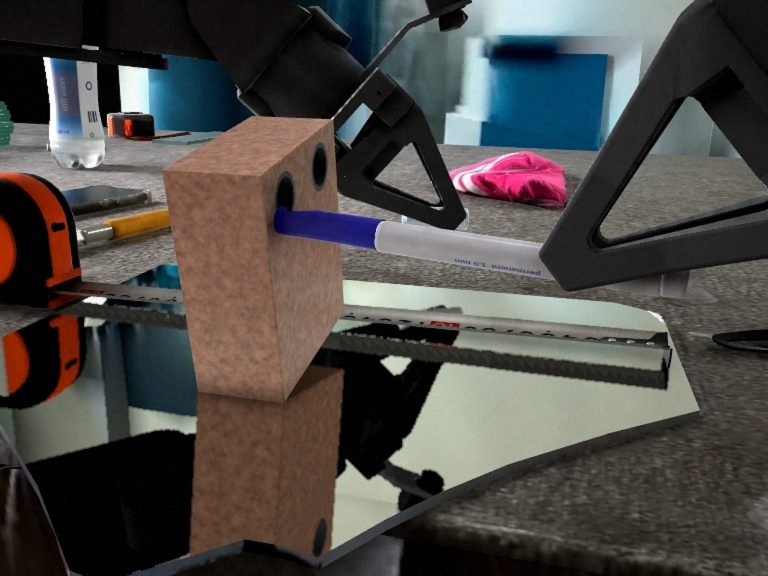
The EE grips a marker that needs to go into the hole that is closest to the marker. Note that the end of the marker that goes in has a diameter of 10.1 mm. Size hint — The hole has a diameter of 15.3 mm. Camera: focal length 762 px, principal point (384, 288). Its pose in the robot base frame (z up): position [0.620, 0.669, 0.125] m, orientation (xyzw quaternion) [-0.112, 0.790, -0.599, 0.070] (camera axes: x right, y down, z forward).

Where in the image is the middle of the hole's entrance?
(285, 198)
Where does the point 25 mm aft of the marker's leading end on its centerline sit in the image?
(345, 229)
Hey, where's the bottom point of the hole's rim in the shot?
(284, 220)
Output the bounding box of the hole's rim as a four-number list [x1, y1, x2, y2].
[276, 176, 293, 220]
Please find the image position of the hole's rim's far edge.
(293, 199)
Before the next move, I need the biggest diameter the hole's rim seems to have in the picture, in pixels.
44
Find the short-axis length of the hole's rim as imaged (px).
16
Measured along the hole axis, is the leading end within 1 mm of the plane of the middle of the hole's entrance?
Yes
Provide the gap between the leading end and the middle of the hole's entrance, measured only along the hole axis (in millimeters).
0.9
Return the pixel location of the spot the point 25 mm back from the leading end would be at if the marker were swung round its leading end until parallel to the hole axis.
(349, 224)
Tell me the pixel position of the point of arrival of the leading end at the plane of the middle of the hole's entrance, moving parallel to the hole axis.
(278, 219)
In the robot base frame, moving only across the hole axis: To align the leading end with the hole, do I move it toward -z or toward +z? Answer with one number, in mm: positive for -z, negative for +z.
-6.4
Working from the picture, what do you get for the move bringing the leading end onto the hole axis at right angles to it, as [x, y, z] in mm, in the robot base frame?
[0.0, -6.4, 6.4]
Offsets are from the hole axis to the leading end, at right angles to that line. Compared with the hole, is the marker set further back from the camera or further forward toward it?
Further forward
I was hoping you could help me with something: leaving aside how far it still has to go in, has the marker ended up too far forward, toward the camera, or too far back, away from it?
forward
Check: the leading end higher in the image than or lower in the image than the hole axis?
Lower
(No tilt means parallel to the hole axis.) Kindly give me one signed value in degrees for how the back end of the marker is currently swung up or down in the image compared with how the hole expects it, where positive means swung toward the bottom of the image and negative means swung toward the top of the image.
+4°
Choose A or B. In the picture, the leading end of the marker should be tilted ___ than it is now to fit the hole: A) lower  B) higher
A
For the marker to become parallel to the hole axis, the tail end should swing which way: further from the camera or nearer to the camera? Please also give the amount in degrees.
8° further
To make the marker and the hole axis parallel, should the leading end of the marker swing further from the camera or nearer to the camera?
Nearer
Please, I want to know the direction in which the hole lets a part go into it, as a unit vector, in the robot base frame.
[1.00, 0.00, 0.00]
